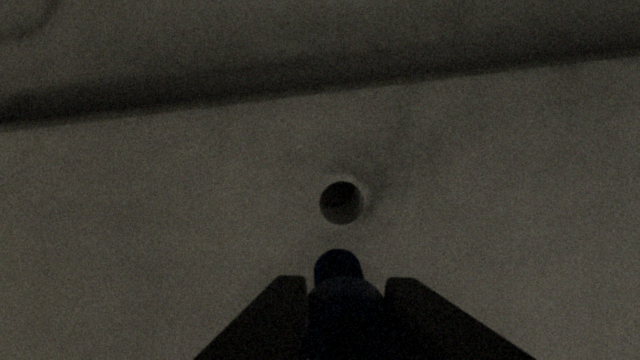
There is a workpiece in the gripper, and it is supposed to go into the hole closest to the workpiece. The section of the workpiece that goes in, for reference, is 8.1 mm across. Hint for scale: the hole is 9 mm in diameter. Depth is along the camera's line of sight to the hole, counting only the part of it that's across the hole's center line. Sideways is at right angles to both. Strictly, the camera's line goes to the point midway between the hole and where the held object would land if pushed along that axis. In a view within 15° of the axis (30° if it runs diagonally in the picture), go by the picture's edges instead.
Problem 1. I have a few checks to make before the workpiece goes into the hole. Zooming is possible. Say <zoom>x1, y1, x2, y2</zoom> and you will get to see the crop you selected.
<zoom>240, 120, 480, 360</zoom>
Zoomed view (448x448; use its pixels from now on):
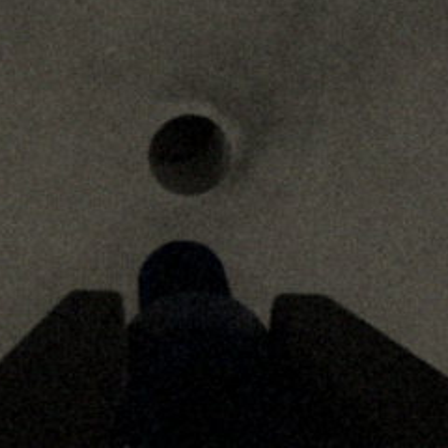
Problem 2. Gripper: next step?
Tilt the workpiece's rear end 3° right, pivoting on its leading end. Shift the workpiece 5.3 mm right and 3.5 mm towards the camera. Then guide it straight in.
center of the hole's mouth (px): [190, 155]
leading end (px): [181, 280]
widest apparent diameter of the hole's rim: 82 px
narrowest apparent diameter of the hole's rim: 79 px
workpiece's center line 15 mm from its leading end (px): [190, 341]
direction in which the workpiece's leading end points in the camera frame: [-0.03, -0.21, 0.98]
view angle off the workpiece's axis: 19°
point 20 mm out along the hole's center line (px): [214, 208]
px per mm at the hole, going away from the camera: 8.8
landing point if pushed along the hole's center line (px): [156, 201]
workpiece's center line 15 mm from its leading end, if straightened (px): [201, 342]
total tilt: 3°
